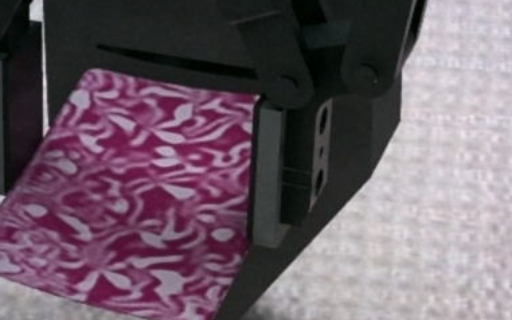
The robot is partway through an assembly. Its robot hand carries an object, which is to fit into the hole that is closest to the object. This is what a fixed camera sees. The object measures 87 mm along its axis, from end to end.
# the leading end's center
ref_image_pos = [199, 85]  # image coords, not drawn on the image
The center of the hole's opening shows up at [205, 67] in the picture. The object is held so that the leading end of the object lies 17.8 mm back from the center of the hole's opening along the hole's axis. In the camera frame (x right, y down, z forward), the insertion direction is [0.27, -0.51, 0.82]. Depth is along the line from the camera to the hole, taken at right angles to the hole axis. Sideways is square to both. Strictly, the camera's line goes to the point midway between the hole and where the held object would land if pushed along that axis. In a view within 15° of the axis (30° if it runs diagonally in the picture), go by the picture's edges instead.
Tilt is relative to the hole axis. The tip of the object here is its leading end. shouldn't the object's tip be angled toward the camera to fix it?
no
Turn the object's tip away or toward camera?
away
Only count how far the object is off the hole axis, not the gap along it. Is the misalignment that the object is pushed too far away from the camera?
No
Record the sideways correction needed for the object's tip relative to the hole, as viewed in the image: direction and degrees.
Right, 3°
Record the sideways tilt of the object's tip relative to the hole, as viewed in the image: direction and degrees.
Left, 3°
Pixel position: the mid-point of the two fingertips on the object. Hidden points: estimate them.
[142, 194]
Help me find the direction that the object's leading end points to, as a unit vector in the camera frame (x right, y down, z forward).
[0.26, -0.59, 0.76]
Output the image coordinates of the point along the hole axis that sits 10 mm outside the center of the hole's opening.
[193, 85]
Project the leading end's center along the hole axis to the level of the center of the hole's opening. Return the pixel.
[221, 51]
